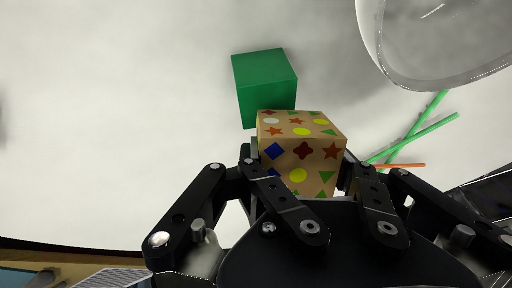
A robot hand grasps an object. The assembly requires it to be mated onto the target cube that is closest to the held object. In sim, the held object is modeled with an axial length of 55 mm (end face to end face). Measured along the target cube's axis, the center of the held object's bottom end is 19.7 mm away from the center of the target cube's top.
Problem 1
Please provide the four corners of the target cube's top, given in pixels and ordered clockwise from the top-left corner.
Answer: (235, 87), (298, 77), (294, 122), (243, 130)
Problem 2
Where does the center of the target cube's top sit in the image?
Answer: (268, 106)
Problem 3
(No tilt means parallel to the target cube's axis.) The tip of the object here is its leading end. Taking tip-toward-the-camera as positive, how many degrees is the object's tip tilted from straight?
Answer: -24.8 degrees
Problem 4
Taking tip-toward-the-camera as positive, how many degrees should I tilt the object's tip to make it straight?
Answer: 24.8 degrees
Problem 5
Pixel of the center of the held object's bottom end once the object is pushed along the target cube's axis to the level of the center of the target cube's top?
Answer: (280, 122)
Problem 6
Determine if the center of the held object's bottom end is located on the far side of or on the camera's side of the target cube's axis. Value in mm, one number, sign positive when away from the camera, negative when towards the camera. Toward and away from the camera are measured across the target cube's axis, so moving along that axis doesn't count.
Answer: +24
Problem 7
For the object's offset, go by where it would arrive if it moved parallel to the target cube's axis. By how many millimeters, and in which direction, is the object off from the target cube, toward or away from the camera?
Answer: 24 mm away from the camera
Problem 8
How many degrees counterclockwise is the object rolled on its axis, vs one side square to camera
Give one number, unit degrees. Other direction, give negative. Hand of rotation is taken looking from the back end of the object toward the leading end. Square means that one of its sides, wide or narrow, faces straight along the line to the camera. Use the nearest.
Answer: -22.6
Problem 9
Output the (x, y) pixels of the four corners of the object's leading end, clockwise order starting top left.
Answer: (257, 108), (321, 110), (311, 164), (254, 163)
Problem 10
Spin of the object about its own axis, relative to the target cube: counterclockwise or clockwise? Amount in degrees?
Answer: Clockwise, 8.6 deg
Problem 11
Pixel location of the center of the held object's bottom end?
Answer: (286, 138)
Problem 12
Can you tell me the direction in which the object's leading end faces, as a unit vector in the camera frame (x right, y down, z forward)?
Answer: [-0.02, -0.46, 0.89]
